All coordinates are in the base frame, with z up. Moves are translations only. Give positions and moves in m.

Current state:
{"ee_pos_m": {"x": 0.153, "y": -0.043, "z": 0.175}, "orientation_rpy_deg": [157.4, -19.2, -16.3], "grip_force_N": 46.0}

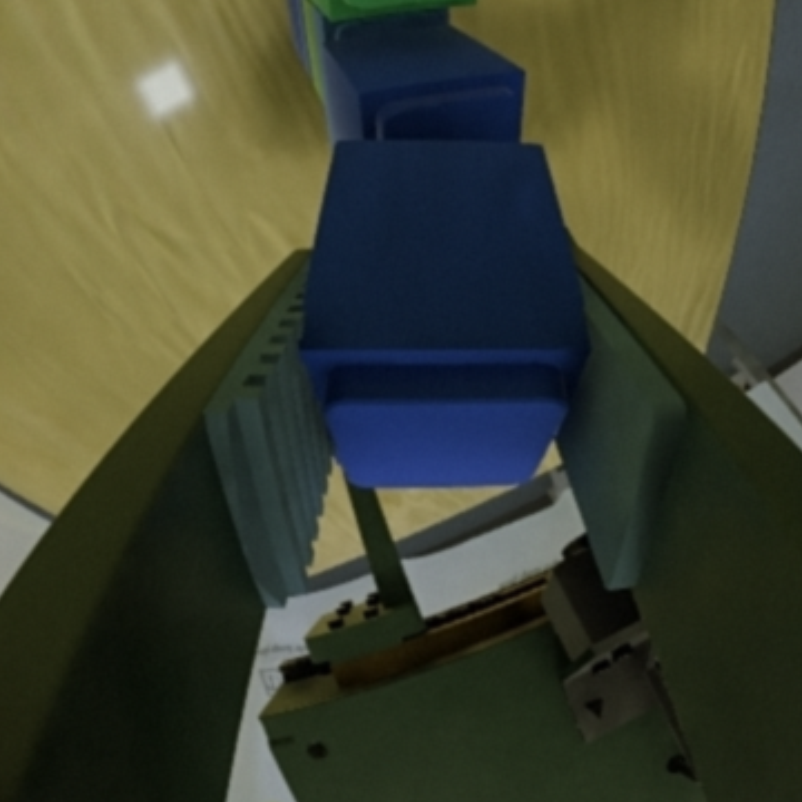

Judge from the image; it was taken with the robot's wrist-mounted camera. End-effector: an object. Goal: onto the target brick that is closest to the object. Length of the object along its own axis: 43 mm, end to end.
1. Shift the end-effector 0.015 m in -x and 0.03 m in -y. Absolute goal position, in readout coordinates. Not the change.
{"x": 0.138, "y": -0.073, "z": 0.175}
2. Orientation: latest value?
[157.4, -19.2, -16.3]
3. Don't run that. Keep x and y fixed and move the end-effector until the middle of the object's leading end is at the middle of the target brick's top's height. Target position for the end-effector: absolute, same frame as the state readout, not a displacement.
{"x": 0.153, "y": -0.043, "z": 0.165}
